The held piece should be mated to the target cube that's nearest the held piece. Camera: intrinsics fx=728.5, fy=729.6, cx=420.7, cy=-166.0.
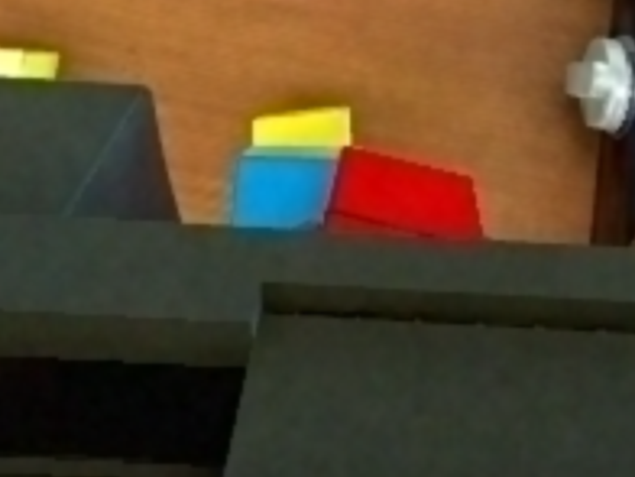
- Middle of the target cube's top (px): [297, 229]
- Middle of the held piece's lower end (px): [391, 230]
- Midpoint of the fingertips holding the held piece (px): [384, 242]
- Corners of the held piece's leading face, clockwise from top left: [342, 142], [475, 177], [439, 318], [305, 283]
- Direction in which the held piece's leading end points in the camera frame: [-0.03, 0.05, 1.00]
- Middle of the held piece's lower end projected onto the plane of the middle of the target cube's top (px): [389, 225]
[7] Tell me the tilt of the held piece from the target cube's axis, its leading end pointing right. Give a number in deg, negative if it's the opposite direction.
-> 5
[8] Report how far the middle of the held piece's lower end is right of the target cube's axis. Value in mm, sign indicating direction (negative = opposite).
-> 19.9
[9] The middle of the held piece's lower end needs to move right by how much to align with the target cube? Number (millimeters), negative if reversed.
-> -19.9
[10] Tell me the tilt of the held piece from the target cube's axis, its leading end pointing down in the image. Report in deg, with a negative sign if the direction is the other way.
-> -15
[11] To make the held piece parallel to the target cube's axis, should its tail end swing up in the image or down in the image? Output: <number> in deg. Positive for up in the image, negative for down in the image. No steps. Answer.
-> 15
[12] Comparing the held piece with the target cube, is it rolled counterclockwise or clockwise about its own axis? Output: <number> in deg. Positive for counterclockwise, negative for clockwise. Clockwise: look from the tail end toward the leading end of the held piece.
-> -12
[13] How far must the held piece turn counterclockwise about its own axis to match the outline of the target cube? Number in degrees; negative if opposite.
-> 12
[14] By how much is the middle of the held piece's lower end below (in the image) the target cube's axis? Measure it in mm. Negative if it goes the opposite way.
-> -0.4
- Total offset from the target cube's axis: 20.0 mm
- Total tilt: 16°
